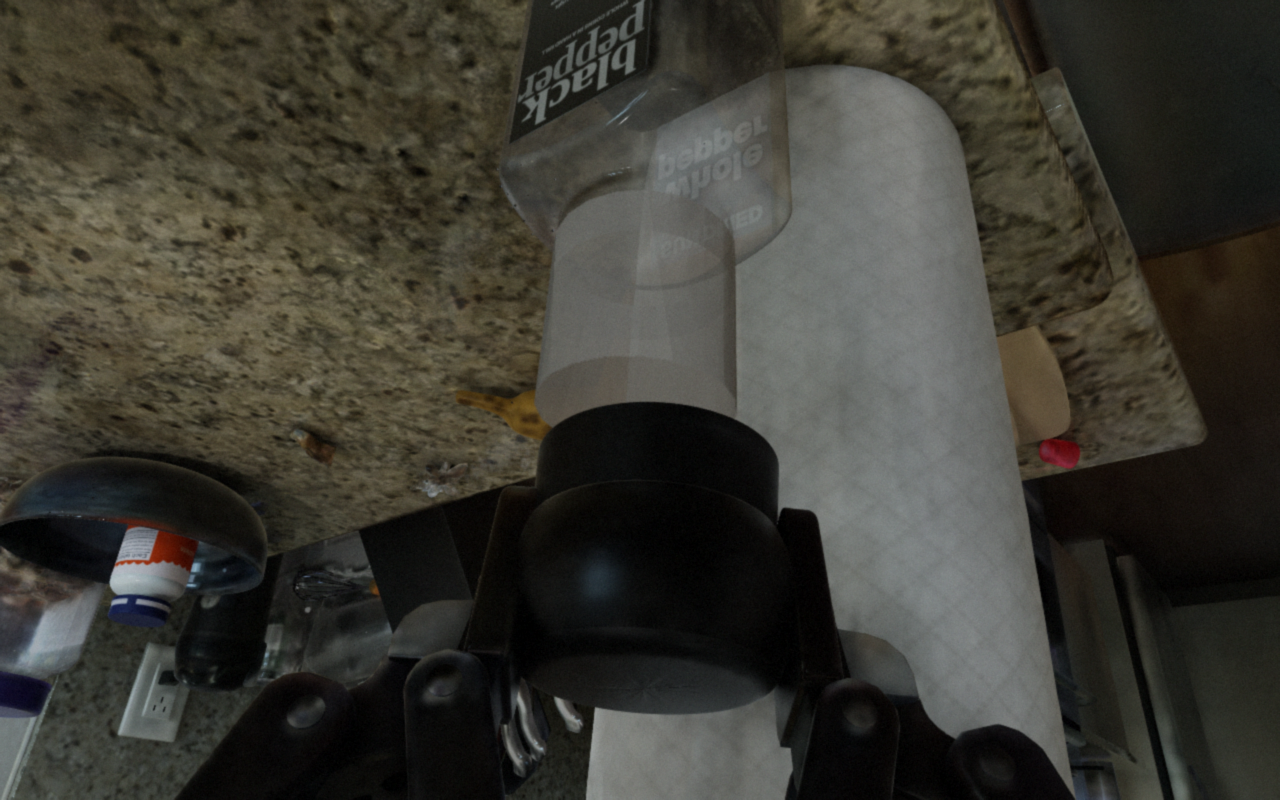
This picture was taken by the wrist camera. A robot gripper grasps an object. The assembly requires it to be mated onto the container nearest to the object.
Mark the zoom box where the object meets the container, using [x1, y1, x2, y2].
[360, 280, 880, 800]
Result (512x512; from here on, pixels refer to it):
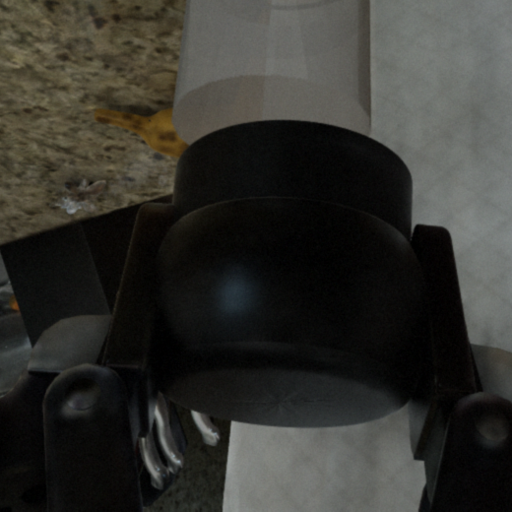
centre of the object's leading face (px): x=293, y=183
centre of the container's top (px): x=271, y=127
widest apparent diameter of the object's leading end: 237 px
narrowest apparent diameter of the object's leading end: 114 px
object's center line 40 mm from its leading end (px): x=280, y=383
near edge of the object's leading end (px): x=298, y=119
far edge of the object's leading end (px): x=289, y=233
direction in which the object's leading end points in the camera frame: [0.07, -0.84, 0.55]
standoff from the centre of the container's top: 12.5 mm
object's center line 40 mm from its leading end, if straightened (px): x=284, y=387
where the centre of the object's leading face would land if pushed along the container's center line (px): x=295, y=128
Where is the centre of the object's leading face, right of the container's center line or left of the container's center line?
right
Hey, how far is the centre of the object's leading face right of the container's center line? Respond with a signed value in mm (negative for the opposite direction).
5.1
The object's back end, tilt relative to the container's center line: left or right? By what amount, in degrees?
left, 1°
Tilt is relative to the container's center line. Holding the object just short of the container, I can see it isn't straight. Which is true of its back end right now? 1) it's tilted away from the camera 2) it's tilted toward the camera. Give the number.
2
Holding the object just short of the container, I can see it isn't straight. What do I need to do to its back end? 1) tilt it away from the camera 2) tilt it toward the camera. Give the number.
1
